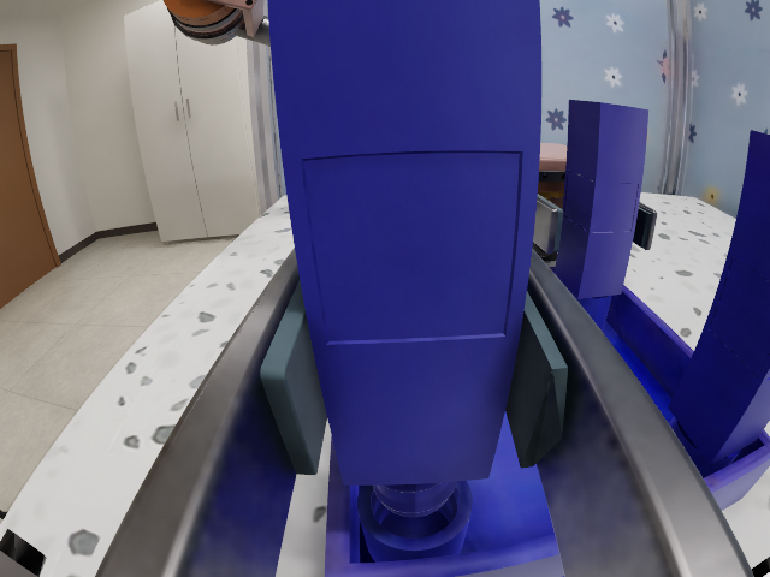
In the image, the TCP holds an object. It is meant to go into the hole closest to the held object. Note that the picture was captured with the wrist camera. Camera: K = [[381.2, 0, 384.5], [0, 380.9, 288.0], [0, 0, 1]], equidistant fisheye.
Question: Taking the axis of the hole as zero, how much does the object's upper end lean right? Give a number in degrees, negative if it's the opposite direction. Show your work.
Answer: Bottom at [413, 486]
50 mm back along its center line: [412, 346]
If it were straight, that would be at [409, 346]
The difference has a component of 2.5 px right
At about 5.27 px/mm, that's 2.5 / 5.27 = 0.5 mm
Its upper end leans asin(0.5 / 50) = 1° that way, so its bottom points left
Final answer: 1

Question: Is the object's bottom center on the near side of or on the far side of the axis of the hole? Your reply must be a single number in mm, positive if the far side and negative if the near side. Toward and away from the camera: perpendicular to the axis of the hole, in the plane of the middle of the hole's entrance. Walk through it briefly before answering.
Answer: Bottom at [413, 486], hole at [414, 499]
Gap along the axis ≈ 4.5 mm
Pushed straight in, it lands at [413, 494]
Its miss has a component of 5.1 px to the far side
Scale that way ≈ 2.9 px/mm
Offset = 5.1 / 2.9 = 1.8 mm
Final answer: 1.8

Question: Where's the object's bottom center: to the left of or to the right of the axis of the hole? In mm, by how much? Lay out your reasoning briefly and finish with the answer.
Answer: Bottom at [413, 486], hole at [414, 499]
Gap along the axis ≈ 4.5 mm
Pushed straight in, it lands at [413, 494]
Its miss has a component of 1.2 px left
Scale that way ≈ 3.53 px/mm
Offset = 1.2 / 3.53 = 0.3 mm
Final answer: left, 0.3 mm
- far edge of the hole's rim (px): [414, 464]
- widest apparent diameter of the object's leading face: 74 px
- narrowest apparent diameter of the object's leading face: 60 px
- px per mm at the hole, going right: 3.5
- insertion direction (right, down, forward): [0.06, 0.88, 0.47]
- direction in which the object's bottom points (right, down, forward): [0.05, 0.88, 0.48]
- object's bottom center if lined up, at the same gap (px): [414, 492]
